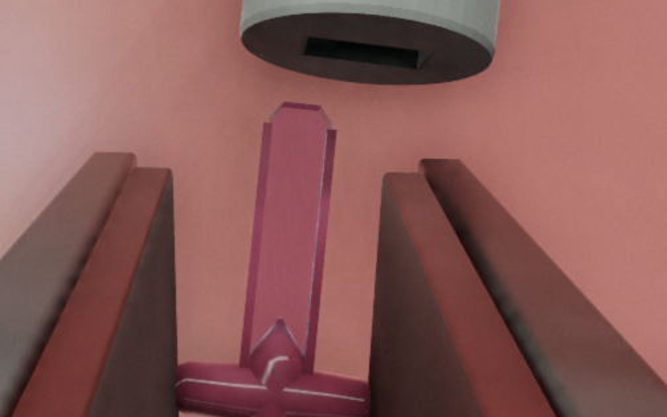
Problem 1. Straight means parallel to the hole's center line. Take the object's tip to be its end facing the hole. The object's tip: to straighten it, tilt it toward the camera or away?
Toward, by 2°.
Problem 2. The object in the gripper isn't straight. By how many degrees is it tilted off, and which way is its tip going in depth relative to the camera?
2°, tip away from the camera
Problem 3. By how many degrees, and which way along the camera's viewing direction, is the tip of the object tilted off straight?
2° away from the camera
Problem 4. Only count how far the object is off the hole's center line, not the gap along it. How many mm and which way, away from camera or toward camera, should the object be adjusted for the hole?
7 mm toward the camera.
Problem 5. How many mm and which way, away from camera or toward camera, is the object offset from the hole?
7 mm away from the camera.
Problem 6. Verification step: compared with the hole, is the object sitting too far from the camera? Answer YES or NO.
YES
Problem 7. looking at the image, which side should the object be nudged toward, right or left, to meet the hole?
right
